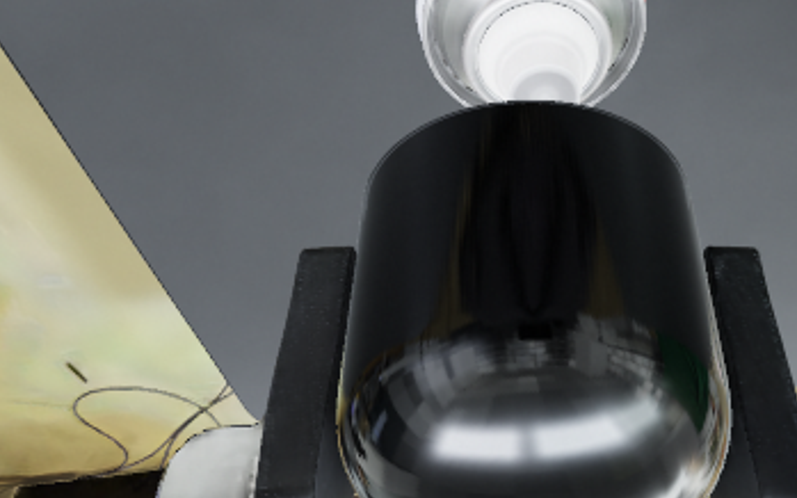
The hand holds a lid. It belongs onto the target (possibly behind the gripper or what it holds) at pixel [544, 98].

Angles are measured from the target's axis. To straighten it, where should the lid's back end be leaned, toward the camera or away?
It should be leaned toward the camera.
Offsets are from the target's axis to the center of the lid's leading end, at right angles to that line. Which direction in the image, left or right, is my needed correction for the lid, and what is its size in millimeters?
Right, 6.2 mm
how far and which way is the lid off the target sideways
6.2 mm left
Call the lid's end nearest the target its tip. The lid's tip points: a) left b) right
b
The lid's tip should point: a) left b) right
a
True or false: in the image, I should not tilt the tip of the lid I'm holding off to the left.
False
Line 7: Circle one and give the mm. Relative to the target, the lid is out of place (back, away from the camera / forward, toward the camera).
Forward, toward the camera, 4.2 mm
